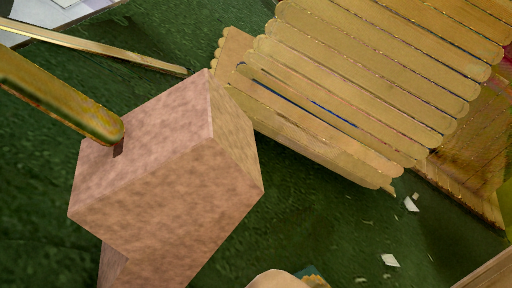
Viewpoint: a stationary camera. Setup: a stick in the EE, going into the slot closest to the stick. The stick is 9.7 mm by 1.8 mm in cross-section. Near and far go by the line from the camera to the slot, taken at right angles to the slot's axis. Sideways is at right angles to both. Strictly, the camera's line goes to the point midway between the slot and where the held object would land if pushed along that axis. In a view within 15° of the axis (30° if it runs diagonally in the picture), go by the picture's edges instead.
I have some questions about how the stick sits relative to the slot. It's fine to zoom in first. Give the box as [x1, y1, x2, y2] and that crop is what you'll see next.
[0, 60, 150, 210]
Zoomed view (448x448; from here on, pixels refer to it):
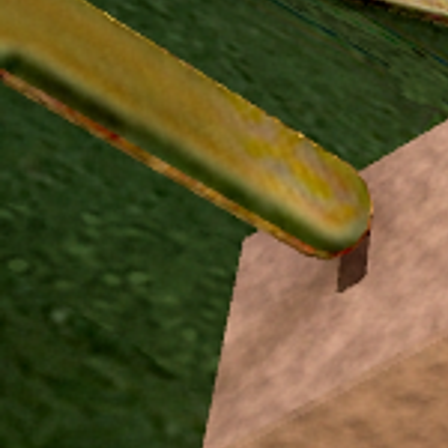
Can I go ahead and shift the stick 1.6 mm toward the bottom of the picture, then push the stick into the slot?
Not yet. Swing the stick's rear end 10° toward the top of the picture and 8° nearer to the camera, pivoting on its leading end. Turn it 27° anticlockwise, as seen from its rear end. Then make that move, and push it straight in.
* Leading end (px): (365, 232)
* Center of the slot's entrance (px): (355, 245)
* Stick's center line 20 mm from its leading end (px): (172, 117)
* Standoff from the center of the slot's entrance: 0.3 mm
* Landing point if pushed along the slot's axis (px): (368, 234)
